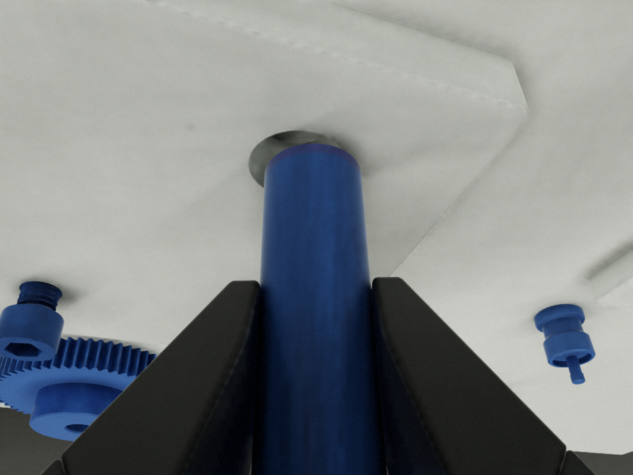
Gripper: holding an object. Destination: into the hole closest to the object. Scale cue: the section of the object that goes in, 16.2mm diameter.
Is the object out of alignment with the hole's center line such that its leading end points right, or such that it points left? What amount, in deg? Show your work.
Leading end at (313, 175)
30 mm back along its center line: (316, 340)
If it were straight, that would be at (318, 340)
The difference has a component of 1.1 px left
At about 7.27 px/mm, that's 1.1 / 7.27 = 0.2 mm
Its rear end leans asin(0.2 / 30) = 0° that way
Answer: 0°

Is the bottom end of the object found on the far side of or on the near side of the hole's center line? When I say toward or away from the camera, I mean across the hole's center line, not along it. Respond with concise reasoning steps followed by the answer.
Leading end at (313, 175), hole at (297, 166)
Gap along the axis ≈ 3.5 mm
Pushed straight in, it lands at (312, 159)
Its miss has a component of 6.6 px to the near side
Scale that way ≈ 3.93 px/mm
Offset = 6.6 / 3.93 = 1.7 mm
Answer: near side

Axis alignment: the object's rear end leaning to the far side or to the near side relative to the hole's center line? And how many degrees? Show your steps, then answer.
Leading end at (313, 175)
30 mm back along its center line: (316, 340)
If it were straight, that would be at (318, 340)
The difference has a component of 0.0 px to the near side
At about 3.05 px/mm, that's 0.0 / 3.05 = 0.0 mm
Its rear end leans asin(0.0 / 30) = 0° that way
Answer: 0°

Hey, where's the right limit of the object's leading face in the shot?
(361, 174)

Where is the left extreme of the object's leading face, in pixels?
(264, 175)

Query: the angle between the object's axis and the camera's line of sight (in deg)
49°

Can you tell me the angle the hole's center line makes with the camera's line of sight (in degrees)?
48°

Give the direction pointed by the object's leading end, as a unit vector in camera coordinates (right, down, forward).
[-0.02, -0.82, 0.57]

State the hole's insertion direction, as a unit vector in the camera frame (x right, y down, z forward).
[-0.03, -0.82, 0.57]

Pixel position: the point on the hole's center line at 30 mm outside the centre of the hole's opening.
(299, 323)

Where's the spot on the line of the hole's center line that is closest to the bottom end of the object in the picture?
(297, 181)
